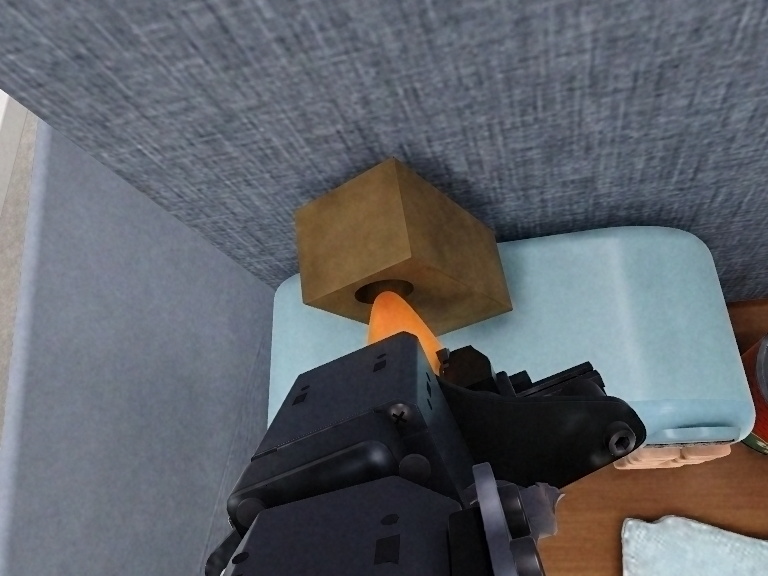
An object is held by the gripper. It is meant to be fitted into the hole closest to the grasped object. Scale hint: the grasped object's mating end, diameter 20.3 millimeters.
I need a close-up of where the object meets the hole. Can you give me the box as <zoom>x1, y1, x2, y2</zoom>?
<zoom>320, 240, 450, 370</zoom>
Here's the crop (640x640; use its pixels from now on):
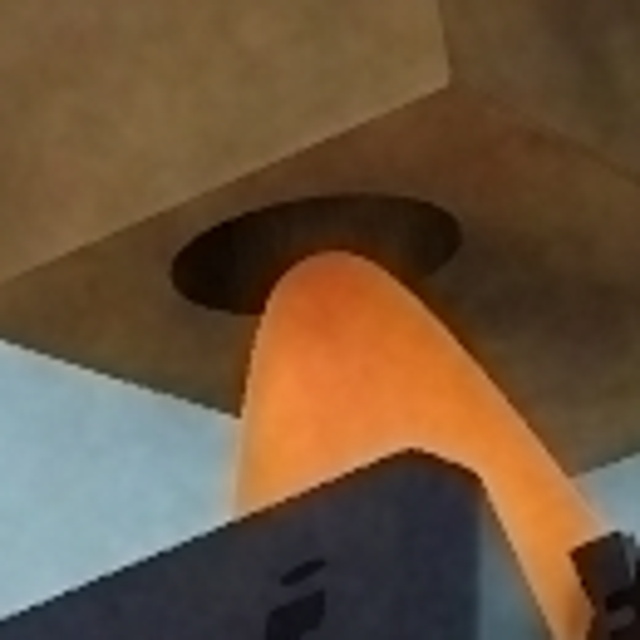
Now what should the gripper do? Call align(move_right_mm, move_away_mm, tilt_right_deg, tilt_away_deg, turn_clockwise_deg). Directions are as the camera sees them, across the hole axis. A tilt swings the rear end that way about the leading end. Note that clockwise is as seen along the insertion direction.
align(0.0, 8.4, -7, 1, 0)
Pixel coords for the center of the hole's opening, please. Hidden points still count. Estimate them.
(316, 257)
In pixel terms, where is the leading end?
(316, 258)
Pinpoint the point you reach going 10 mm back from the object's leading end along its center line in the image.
(355, 387)
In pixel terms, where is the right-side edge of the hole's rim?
(462, 234)
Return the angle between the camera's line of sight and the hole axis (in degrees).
67 degrees
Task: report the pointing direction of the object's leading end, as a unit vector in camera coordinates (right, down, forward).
[-0.26, -0.88, 0.40]
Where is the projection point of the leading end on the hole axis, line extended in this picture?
(323, 302)
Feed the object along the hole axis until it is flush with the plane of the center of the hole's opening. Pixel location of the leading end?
(309, 211)
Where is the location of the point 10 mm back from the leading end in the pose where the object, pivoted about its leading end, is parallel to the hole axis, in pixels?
(337, 391)
